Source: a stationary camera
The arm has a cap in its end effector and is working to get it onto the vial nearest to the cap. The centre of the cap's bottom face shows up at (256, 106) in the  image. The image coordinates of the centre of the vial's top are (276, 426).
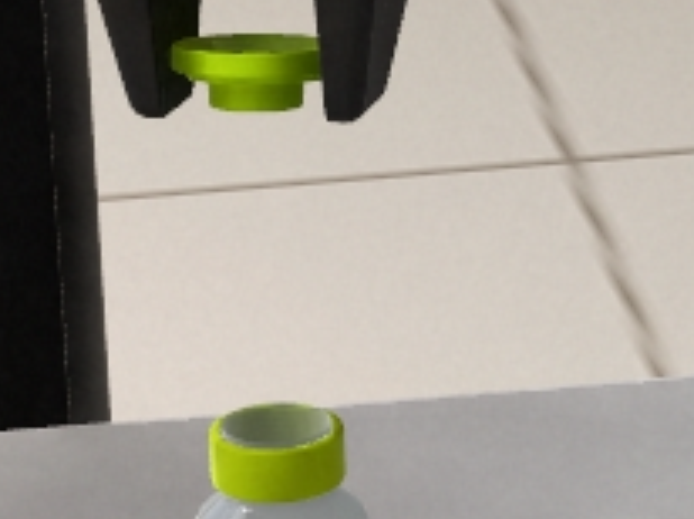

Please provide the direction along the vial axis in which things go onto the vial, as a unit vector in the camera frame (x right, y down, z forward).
[0.04, 0.92, 0.39]
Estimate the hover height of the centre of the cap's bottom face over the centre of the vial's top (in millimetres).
35.9 mm
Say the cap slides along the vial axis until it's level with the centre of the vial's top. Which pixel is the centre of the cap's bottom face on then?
(270, 436)
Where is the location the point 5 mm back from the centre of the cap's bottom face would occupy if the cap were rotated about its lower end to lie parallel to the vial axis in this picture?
(254, 59)
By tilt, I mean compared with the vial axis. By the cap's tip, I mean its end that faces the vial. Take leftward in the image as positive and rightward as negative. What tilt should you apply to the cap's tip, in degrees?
-2°
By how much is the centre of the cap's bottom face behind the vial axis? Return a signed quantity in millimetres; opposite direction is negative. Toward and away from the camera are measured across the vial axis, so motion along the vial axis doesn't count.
-2.7
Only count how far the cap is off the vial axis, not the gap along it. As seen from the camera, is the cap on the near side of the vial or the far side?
near
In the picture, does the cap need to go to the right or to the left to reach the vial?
It needs to go to the right.
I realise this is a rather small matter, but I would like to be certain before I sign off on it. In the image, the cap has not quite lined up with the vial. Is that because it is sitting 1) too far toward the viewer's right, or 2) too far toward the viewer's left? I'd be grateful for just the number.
2
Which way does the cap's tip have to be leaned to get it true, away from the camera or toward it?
Away
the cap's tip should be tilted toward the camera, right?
no
